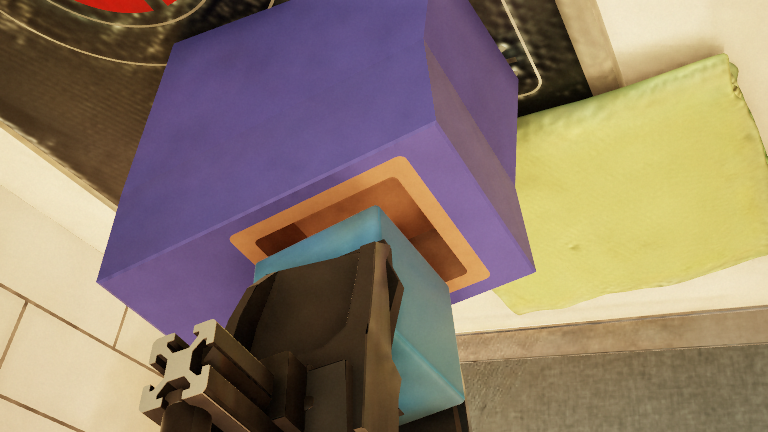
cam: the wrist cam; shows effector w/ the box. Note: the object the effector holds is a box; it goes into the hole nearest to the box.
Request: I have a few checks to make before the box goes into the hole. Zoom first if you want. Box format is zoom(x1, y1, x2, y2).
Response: zoom(170, 30, 570, 430)
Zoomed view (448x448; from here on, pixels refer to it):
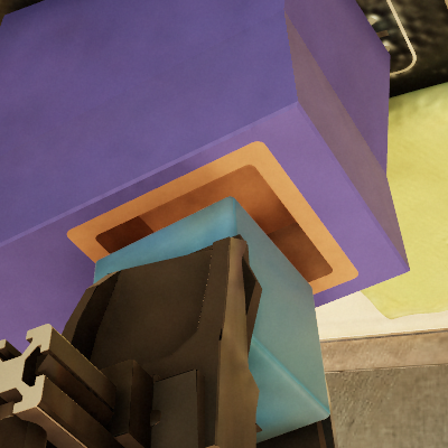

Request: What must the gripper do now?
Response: Move the box 0.0022 m right. Then slide it straight in.

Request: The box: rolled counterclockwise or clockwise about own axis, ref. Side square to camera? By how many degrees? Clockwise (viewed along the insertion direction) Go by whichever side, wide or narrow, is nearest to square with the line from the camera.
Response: Counterclockwise, 32 degrees

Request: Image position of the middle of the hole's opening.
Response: [217, 254]

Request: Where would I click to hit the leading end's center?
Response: [205, 273]

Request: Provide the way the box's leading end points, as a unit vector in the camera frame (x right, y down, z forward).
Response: [-0.04, -0.69, 0.72]

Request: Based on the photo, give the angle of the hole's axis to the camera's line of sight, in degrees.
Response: 47 degrees

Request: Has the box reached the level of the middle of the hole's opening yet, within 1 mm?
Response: No

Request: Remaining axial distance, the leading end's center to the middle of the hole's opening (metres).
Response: 0.0048 m

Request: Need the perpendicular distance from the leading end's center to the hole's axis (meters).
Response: 0.0022 m
